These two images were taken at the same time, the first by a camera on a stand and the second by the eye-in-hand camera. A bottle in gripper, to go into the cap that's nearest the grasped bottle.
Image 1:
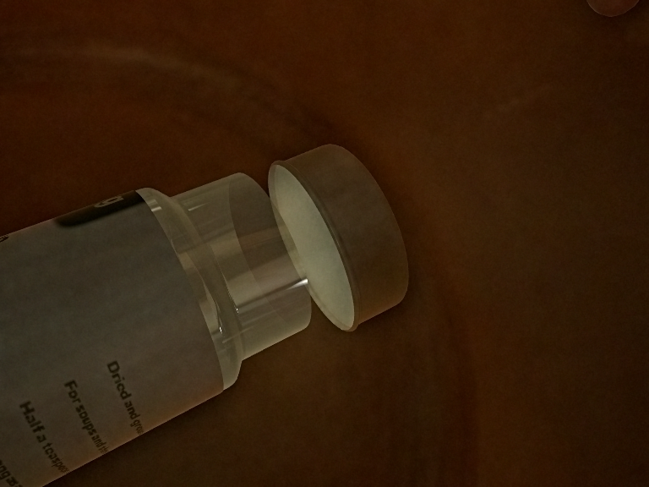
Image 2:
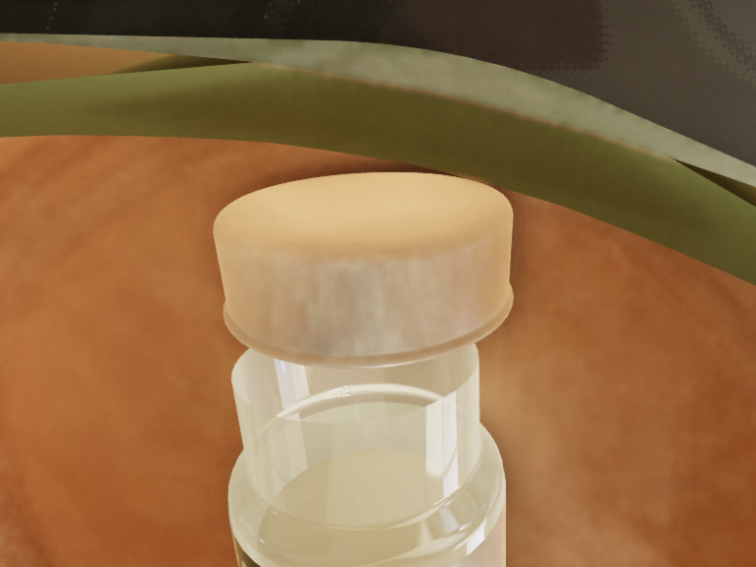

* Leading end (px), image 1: (267, 252)
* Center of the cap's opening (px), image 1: (309, 248)
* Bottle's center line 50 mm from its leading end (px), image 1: (22, 359)
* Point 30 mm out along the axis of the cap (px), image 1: (180, 307)
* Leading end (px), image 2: (355, 354)
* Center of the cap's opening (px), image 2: (368, 291)
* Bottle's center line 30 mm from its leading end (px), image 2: (371, 518)
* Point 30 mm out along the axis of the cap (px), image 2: (378, 452)
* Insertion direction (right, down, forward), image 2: [-0.05, -0.92, -0.40]
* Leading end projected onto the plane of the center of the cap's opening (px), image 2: (351, 298)
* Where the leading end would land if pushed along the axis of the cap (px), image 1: (305, 235)
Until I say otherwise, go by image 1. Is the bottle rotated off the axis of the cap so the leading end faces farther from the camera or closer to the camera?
Farther
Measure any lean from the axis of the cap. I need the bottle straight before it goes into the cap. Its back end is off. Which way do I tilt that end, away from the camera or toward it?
Away from the camera.
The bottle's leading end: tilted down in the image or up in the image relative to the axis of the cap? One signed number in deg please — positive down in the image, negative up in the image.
1
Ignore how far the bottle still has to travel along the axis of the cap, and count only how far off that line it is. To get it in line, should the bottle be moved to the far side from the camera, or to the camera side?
To the far side from the camera, 1.3 mm.
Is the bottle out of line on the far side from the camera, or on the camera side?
On the camera side, 1.3 mm.
